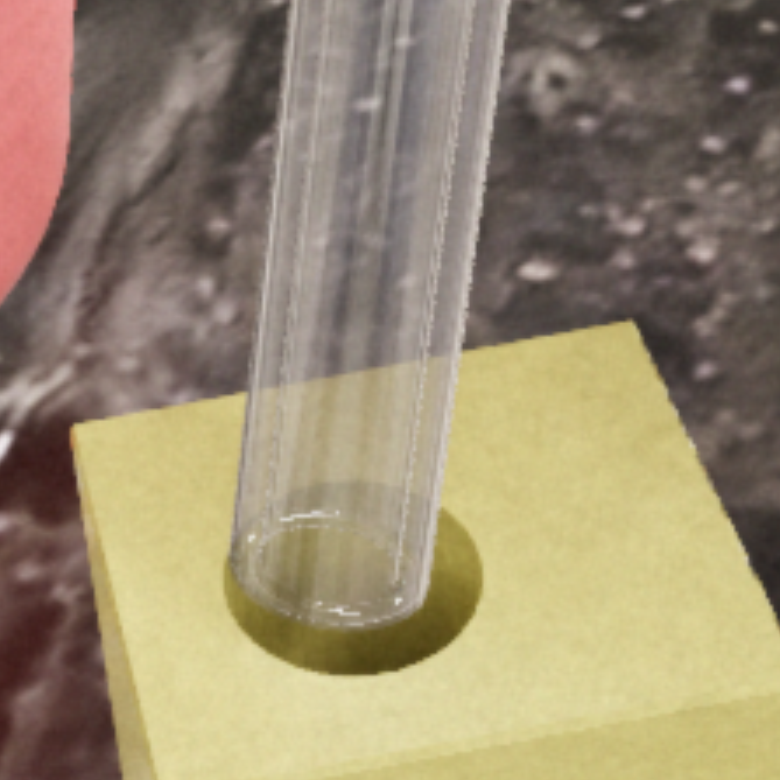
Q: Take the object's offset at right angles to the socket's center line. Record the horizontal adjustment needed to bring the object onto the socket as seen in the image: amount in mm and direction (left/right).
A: 1.1 mm right
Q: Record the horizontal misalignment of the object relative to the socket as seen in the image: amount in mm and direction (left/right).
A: 1.1 mm left
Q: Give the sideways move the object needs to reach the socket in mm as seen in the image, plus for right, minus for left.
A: +1.1 mm
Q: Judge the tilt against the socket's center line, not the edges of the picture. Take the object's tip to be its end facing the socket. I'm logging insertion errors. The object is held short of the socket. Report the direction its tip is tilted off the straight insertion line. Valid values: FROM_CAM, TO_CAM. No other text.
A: TO_CAM
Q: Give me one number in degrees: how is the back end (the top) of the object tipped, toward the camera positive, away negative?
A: -13°
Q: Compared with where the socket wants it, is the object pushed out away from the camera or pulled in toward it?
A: Pulled in
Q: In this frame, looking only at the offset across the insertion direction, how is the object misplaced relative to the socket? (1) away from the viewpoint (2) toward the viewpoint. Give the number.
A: 2
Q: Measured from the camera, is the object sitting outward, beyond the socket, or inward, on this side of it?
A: Inward
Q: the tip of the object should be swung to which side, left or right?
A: right
